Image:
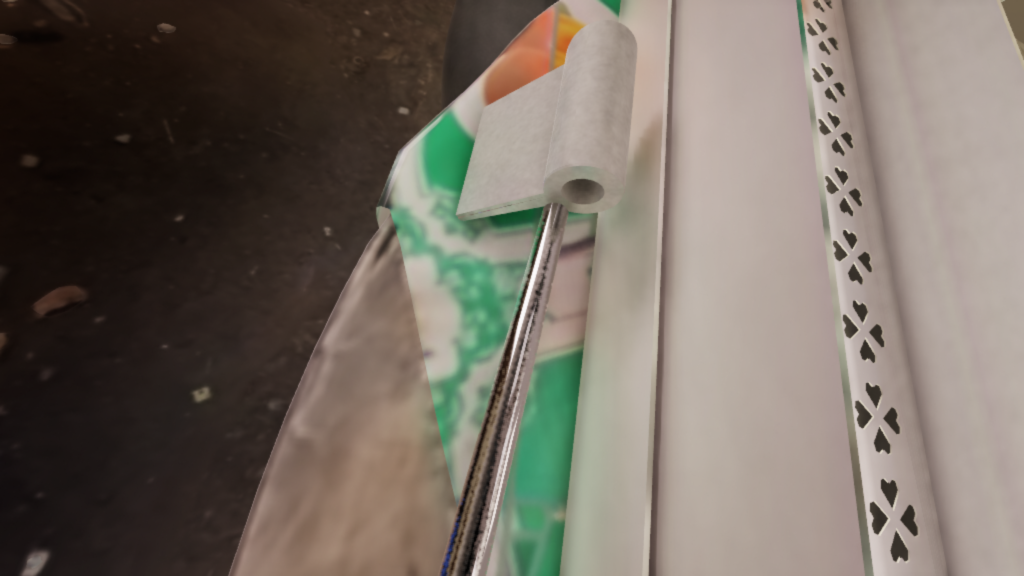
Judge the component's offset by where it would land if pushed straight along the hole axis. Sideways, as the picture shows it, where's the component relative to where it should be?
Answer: Too far left

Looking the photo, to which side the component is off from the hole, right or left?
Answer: Left

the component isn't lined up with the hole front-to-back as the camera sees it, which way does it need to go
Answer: forward, toward the camera

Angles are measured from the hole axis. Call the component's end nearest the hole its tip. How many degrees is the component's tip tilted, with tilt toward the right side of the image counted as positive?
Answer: 3°

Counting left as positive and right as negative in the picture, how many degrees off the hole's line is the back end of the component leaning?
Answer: 3°

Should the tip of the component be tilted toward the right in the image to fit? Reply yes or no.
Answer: no

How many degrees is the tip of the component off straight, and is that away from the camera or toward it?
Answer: 14°, away from the camera
